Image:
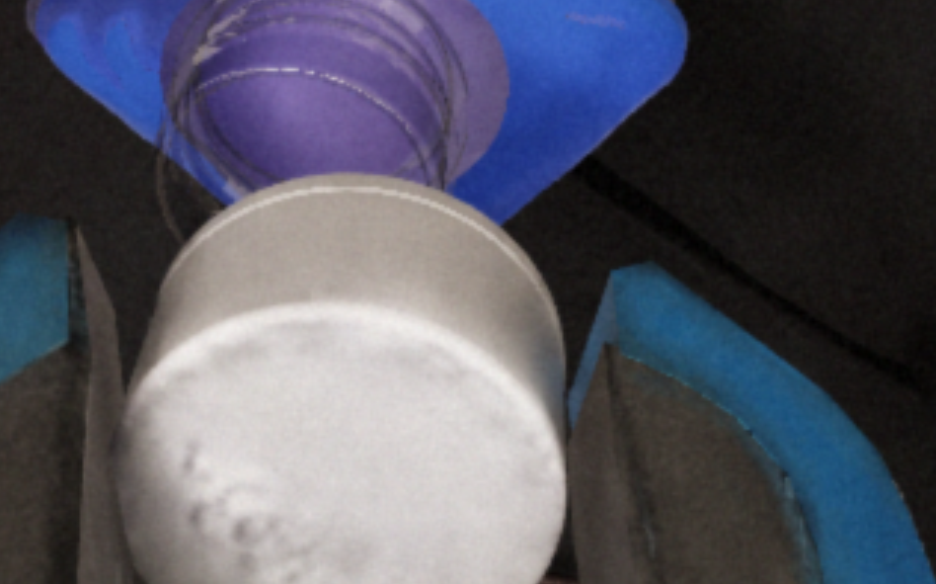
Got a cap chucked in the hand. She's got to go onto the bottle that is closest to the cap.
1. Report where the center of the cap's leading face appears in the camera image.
(357, 361)
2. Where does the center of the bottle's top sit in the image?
(295, 197)
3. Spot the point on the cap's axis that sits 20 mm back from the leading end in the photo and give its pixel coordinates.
(338, 484)
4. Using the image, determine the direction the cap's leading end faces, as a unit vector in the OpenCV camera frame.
[0.02, -0.49, 0.87]
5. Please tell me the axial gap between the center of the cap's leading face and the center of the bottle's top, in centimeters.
2.9 cm
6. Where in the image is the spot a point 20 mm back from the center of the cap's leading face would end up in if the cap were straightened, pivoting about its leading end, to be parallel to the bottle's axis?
(339, 501)
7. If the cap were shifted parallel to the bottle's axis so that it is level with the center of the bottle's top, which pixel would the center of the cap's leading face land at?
(376, 208)
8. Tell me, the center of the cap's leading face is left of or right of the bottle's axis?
right
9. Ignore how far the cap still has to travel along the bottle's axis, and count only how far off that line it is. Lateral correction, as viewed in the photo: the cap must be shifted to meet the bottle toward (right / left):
Left
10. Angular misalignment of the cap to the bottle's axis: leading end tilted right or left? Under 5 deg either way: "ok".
ok
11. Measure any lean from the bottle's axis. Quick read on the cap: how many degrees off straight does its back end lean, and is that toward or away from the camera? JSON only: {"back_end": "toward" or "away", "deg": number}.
{"back_end": "toward", "deg": 5}
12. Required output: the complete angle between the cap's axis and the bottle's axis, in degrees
5 deg
